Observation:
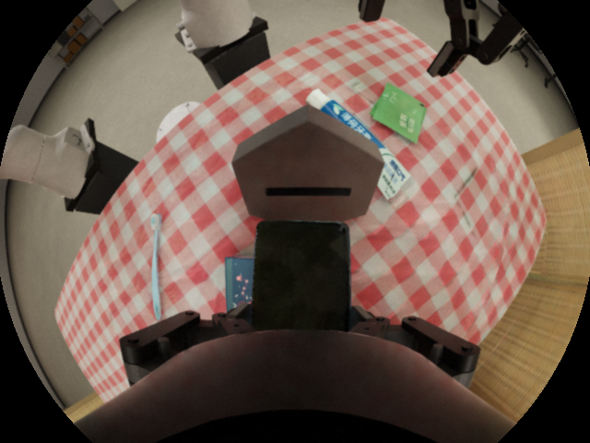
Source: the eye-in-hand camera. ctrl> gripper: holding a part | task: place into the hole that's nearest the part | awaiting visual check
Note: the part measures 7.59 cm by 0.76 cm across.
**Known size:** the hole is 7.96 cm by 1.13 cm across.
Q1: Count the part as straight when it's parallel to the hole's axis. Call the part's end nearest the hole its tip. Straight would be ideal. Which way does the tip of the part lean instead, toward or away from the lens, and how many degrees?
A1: Toward the lens, 12°

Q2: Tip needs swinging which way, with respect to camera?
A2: Away from the camera.

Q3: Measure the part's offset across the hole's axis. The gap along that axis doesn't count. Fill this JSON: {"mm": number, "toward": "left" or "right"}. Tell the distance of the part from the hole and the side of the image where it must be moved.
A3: {"mm": 5.0, "toward": "right"}
